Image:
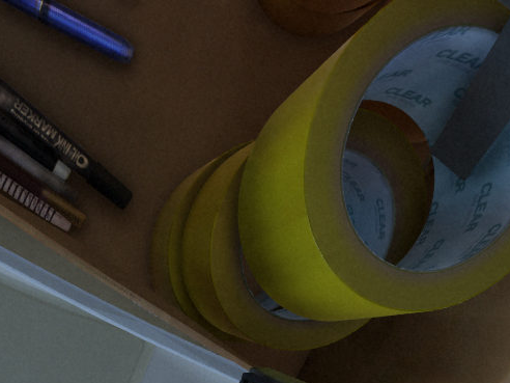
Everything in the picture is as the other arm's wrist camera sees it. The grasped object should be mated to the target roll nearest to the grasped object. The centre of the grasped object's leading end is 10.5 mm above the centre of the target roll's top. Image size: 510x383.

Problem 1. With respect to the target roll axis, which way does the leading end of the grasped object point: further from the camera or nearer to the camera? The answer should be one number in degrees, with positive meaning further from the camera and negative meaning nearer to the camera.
-4

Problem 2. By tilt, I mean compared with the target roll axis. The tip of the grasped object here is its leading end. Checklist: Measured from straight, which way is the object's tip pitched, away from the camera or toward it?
The tip is pitched 4° toward the camera.

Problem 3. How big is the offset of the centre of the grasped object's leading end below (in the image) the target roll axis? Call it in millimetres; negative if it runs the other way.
-16

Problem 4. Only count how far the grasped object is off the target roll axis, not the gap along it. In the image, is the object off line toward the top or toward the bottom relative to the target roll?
Toward the top

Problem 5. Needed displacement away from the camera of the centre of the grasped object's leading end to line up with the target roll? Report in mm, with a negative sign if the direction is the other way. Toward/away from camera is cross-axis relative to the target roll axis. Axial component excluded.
-9

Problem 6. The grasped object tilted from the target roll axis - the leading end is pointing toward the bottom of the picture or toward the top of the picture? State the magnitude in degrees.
down, 8°

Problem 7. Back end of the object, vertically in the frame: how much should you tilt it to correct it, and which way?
8°, down

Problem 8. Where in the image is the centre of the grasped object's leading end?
[346, 202]

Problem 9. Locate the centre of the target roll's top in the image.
[316, 239]

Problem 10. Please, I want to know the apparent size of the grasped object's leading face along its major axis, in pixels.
262 px

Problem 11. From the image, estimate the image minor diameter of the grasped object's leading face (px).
209 px

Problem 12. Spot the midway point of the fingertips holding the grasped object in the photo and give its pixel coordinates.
[486, 133]

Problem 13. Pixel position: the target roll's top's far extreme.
[426, 221]

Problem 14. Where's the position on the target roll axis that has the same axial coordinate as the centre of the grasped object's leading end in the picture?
[327, 238]

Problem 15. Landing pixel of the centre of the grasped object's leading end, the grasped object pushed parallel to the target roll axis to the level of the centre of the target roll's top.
[335, 204]

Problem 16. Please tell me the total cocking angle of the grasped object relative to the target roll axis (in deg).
9°
